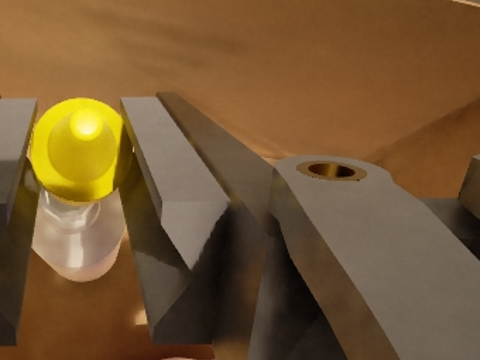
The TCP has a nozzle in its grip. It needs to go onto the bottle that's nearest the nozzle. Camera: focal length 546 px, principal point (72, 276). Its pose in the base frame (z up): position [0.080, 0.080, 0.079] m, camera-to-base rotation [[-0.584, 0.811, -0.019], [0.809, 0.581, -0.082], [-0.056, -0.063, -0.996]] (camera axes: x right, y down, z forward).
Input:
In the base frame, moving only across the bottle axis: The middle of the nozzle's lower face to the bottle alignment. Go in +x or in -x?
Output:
+x

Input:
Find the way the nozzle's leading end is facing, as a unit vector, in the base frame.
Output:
[-0.05, -0.13, -0.99]

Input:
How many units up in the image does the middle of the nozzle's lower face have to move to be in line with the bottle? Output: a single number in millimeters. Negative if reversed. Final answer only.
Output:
0.3

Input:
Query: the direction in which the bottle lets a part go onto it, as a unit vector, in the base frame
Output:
[0.00, 0.00, -1.00]

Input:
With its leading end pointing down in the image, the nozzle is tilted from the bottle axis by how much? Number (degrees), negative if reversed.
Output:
-7
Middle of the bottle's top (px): (66, 190)
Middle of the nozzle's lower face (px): (79, 159)
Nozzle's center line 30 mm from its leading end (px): (85, 128)
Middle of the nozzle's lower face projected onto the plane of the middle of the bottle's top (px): (84, 191)
